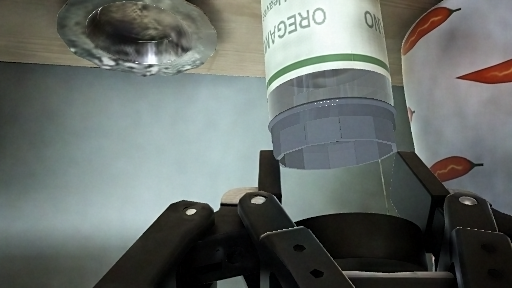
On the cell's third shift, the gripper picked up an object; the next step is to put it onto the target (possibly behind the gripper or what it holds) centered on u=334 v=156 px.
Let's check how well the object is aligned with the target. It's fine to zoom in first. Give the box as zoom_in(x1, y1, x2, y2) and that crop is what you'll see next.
zoom_in(220, 48, 460, 288)
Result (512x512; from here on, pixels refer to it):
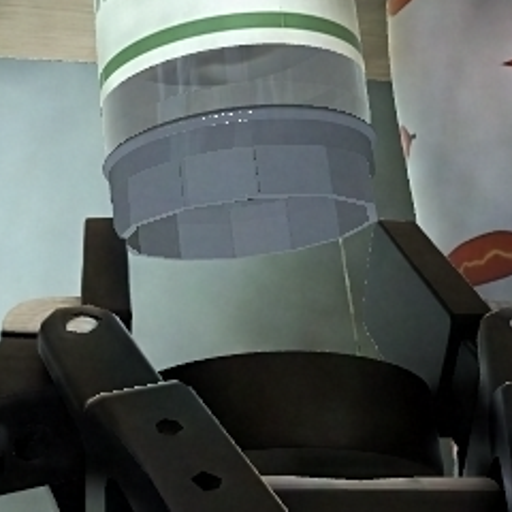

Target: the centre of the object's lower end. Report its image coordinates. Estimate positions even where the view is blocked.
(268, 407)

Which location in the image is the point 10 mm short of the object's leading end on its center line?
(274, 469)

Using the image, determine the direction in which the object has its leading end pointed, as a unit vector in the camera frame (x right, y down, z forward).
[0.01, -0.86, 0.51]

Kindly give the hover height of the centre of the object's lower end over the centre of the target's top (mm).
29.6

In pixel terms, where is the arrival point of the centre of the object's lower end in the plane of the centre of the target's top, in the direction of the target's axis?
(246, 231)

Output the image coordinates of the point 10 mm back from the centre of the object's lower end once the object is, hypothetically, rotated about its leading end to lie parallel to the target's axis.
(276, 471)

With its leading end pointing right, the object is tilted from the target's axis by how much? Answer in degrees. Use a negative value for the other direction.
1

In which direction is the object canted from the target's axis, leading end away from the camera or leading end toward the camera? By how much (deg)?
15° away

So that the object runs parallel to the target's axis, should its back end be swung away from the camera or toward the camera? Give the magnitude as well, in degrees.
15° away

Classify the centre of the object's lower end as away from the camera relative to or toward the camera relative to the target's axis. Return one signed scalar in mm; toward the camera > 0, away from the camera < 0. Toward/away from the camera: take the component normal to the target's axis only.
0.1
